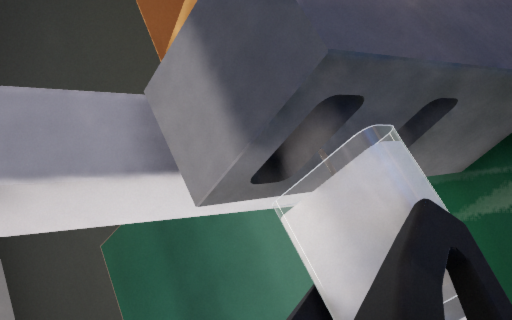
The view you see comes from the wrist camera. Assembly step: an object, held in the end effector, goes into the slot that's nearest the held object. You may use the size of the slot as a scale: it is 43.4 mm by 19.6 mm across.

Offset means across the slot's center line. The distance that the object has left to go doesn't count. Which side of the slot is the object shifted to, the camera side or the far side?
The camera side, 1 mm.
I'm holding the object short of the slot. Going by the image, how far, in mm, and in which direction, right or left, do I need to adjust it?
3 mm, left
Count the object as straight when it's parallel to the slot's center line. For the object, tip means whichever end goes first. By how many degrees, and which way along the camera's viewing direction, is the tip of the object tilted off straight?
4° toward the camera
